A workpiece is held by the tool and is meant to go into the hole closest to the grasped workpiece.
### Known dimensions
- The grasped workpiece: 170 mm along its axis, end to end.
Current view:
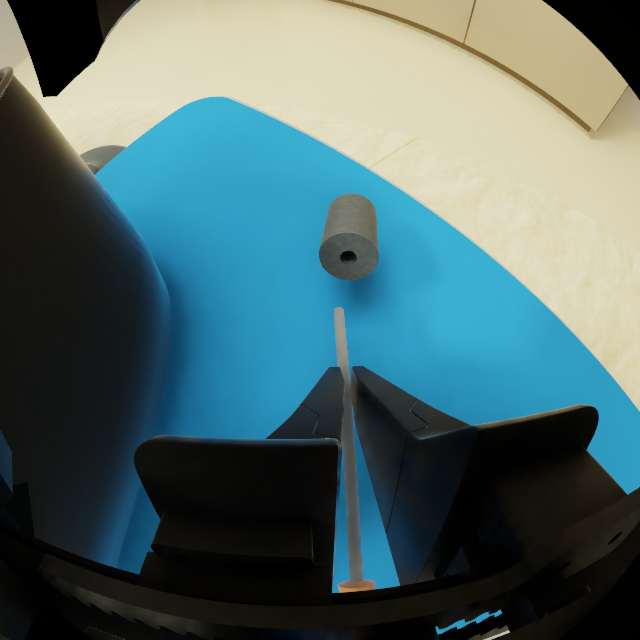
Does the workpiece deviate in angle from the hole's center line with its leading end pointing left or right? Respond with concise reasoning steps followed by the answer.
Leading end at (338, 309)
50 mm back along its center line: (347, 429)
If it were straight, that would be at (325, 419)
The difference has a component of 23.8 px right
At about 3.01 px/mm, that's 23.8 / 3.01 = 7.9 mm
Its rear end leans asin(7.9 / 50) = 9° that way, so its leading end points left
Final answer: left

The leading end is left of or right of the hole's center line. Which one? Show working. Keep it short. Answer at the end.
Leading end at (338, 309), hole at (348, 257)
Gap along the axis ≈ 25.3 mm
Pushed straight in, it lands at (342, 271)
Its miss has a component of 4.5 px left
Scale that way ≈ 2.16 px/mm
Offset = 4.5 / 2.16 = 2.1 mm
Final answer: left

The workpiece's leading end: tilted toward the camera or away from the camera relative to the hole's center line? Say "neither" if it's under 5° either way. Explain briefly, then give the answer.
If it were straight, the workpiece would be seen about 45° from end-on
It's seen about 55° from end-on
Its rear end leans 55 - 45 = 10° away from the camera, so its leading end points toward the camera
Final answer: toward

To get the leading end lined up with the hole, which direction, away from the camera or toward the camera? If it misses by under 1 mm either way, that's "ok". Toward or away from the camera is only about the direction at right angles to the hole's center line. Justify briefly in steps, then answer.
Leading end at (338, 309), hole at (348, 257)
Gap along the axis ≈ 25.3 mm
Pushed straight in, it lands at (342, 271)
Its miss has a component of 14.4 px away from the camera
Scale that way ≈ 1.72 px/mm
Offset = 14.4 / 1.72 = 8.4 mm
Final answer: toward
